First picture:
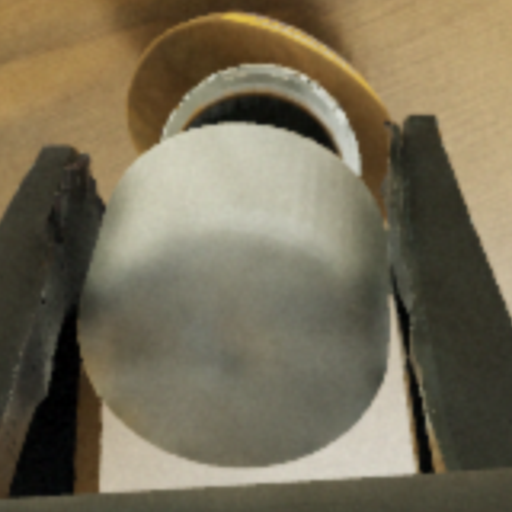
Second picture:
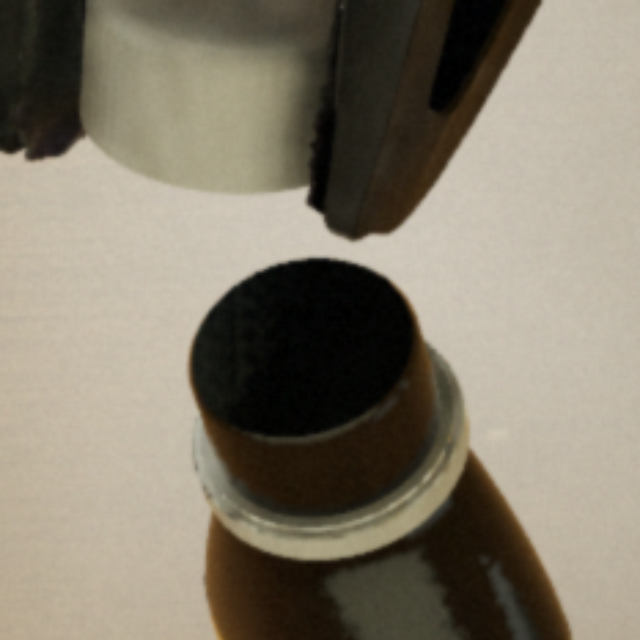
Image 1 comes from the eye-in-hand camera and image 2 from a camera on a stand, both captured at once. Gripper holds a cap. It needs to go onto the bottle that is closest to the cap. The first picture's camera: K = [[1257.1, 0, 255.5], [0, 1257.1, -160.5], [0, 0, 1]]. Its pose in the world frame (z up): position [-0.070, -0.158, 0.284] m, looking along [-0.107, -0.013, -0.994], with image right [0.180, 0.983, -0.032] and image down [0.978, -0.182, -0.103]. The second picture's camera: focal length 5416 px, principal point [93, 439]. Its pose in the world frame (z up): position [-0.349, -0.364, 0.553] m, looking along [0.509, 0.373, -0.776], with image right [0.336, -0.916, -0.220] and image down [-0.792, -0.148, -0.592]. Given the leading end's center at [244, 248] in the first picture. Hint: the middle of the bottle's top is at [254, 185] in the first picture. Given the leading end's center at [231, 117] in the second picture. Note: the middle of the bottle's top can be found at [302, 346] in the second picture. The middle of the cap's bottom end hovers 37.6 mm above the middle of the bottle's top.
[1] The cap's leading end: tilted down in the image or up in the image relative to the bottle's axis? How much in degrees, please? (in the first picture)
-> 24° up
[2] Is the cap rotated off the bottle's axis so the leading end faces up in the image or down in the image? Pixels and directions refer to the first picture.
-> up
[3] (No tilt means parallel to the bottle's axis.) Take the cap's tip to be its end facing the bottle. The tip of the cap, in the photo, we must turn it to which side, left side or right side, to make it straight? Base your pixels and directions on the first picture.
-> left
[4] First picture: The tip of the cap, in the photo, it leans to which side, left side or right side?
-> right
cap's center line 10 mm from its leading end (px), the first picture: [236, 311]
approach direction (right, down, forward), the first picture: [0.03, 0.10, 0.99]
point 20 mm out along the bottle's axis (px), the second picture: [265, 229]
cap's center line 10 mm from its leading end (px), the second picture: [235, 30]
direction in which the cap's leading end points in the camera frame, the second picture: [-0.03, 0.83, 0.55]
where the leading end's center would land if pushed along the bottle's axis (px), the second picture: [302, 344]
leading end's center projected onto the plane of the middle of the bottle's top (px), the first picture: [255, 187]
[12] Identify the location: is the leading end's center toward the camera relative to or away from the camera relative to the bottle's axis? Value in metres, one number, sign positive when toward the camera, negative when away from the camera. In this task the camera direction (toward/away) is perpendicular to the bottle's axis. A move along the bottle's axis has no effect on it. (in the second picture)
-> -0.0003
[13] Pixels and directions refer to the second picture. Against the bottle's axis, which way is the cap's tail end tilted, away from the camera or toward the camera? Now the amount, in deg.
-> 16° away
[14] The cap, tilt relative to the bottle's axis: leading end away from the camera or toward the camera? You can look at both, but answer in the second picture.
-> toward
